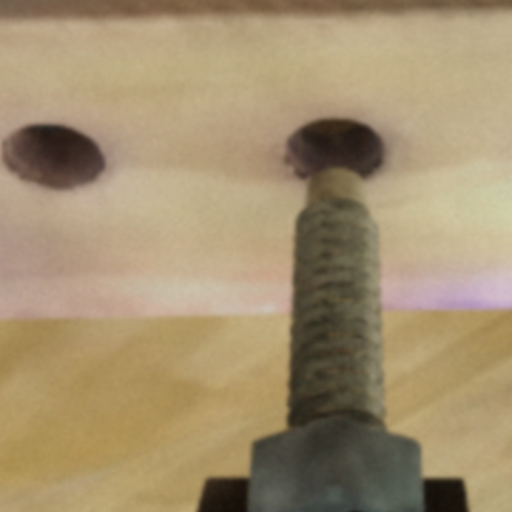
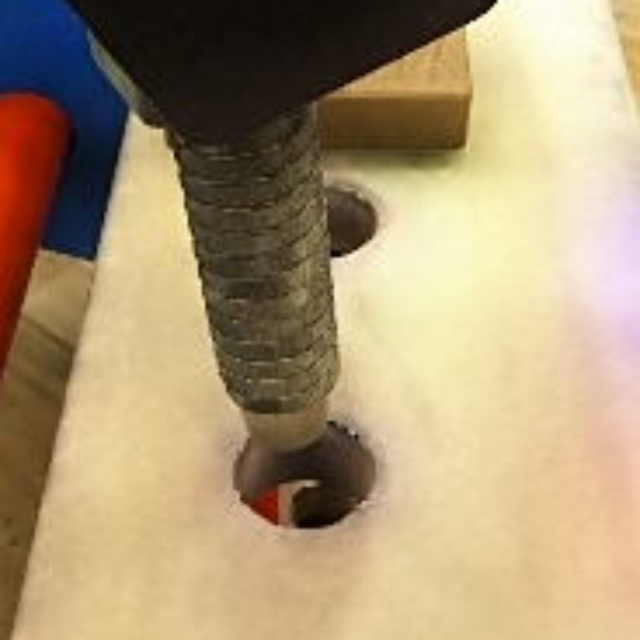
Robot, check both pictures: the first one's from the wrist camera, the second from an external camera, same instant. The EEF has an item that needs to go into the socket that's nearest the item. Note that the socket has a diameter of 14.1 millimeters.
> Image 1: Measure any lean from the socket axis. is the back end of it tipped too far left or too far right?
left
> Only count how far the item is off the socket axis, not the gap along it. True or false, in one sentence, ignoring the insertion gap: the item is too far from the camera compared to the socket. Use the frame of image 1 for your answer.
False, it is not too far from the camera.
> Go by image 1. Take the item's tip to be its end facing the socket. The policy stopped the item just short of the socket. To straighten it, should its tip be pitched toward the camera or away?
Its tip should be pitched toward the camera.
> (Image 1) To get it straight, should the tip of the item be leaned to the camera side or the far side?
Lean it 4° to the camera side.
